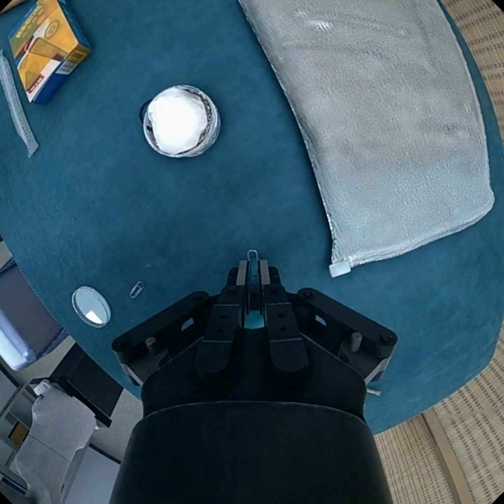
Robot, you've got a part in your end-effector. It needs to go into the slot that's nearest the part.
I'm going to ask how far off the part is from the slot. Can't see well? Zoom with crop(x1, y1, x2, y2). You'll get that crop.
crop(210, 240, 310, 340)
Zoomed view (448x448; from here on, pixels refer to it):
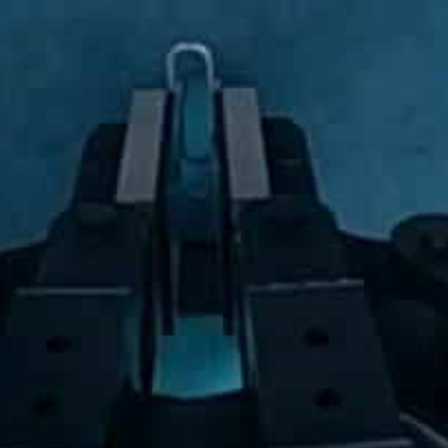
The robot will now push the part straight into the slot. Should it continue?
No. Swing the part's back end 4.2° right, pivoting on its leading end. Move the part 10.1 mm to the near side. Then slide it straight in.
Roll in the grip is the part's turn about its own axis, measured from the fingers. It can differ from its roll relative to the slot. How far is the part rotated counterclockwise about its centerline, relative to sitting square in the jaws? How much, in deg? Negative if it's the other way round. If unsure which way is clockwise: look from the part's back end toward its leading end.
-1.1
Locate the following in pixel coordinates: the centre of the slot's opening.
x=202, y=247
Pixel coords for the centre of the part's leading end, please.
x=199, y=200
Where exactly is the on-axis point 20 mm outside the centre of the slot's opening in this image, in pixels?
x=206, y=137
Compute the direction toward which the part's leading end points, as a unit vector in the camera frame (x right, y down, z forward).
[0.05, 0.93, 0.37]
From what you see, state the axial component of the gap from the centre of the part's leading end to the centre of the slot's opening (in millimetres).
2.9
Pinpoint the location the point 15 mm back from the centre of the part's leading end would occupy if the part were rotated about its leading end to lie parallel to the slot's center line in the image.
x=202, y=120
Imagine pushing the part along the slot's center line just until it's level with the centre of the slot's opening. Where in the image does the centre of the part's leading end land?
x=199, y=215
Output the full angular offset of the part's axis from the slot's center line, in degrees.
4.2
